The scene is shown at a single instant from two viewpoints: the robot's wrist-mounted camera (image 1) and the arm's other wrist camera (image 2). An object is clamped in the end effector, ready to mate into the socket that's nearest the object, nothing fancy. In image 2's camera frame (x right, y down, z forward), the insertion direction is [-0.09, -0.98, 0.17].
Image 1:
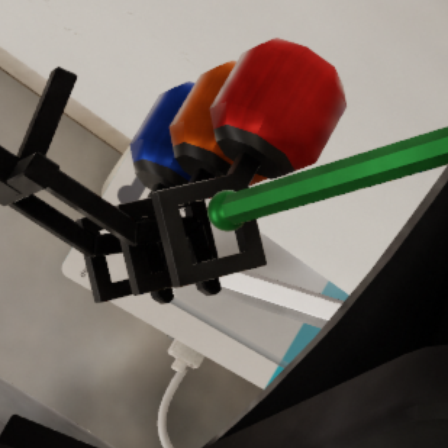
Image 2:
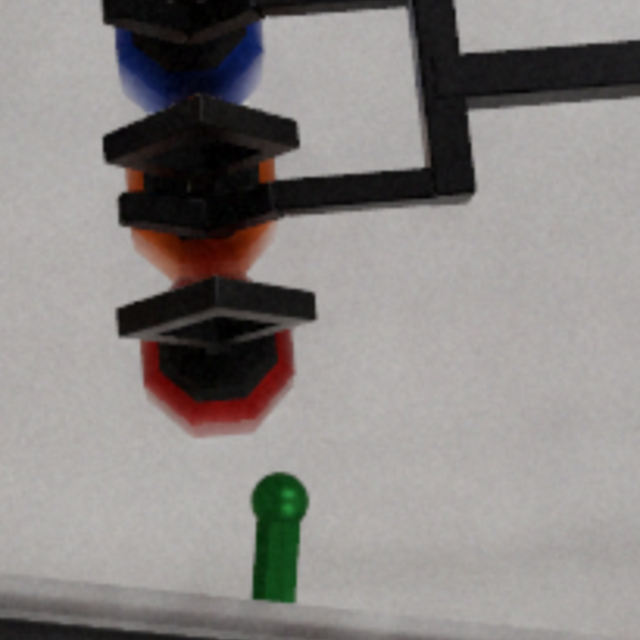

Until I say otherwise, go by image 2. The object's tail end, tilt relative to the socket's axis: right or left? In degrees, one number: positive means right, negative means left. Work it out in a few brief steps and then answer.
Leading end at [281, 472]
10 mm back along its center line: [274, 580]
If it were straight, that would be at [292, 580]
The difference has a component of 17.3 px left
At about 10.94 px/mm, that's 17.3 / 10.94 = 1.6 mm
Its tail end leans asin(1.6 / 10) = 9° that way, so its leading end points right
=> -9
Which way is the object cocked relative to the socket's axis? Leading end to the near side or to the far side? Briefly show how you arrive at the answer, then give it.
If it were straight, the object would be seen about 83° from end-on
It's seen about 93° from end-on
Its tail end leans 93 - 83 = 10° to the far side, so its leading end points to the near side
=> near side
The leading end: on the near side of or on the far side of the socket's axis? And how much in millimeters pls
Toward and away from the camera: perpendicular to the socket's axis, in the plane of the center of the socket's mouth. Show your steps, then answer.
Image 2: leading end at [281, 472], socket at [202, 156]
Image 1: leading end at [216, 214], socket at [171, 239]
Let g be the gap along the axis, d the offset away from image 2's camera, and s the offset to the right in image 2
s ≈ 4.7 mm
In image 2 it looks 29.4 mm out along the axis: 0.95 g + 0.31 d = 29.4
In image 1 it looks -1.7 mm across the axis (down is positive): -0.71 d - 0.7 s = -1.7
Solving: g = 31.7 mm, d = -2.2 mm
=> 2.2 mm to the near side
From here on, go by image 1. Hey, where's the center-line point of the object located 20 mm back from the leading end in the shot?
[308, 186]
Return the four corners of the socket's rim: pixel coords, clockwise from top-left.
[138, 217], [190, 206], [203, 261], [151, 273]
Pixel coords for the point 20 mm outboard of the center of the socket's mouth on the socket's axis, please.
[220, 226]
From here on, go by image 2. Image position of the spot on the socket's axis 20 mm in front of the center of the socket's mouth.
[220, 357]
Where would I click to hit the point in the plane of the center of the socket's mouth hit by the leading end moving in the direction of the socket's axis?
[250, 144]
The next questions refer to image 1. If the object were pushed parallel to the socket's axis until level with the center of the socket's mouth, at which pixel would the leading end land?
[137, 237]
